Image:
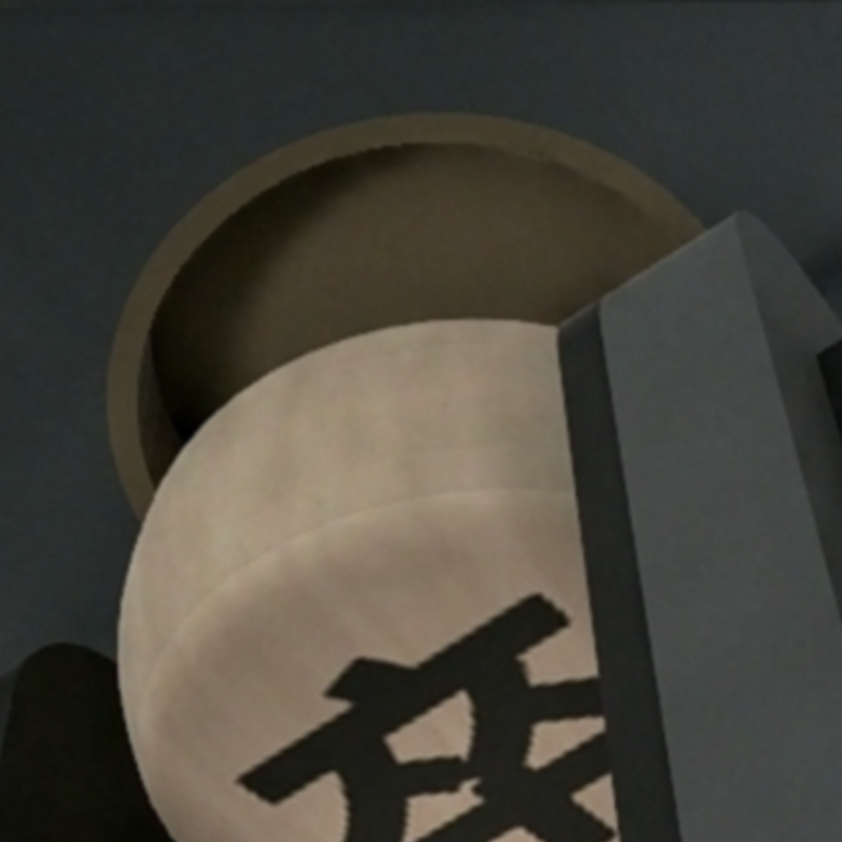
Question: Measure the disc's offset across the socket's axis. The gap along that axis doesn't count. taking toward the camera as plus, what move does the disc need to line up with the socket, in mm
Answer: -0.9 mm

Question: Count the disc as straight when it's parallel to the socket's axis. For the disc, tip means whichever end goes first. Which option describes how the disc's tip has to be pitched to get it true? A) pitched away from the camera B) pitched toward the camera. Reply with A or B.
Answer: A

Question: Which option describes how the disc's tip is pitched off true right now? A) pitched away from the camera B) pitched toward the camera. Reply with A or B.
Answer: B

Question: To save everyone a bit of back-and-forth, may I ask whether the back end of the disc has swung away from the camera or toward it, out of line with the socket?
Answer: Away

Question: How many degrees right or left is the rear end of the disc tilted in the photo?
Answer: 3° right.

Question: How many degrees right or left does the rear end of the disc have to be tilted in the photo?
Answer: 3° left.
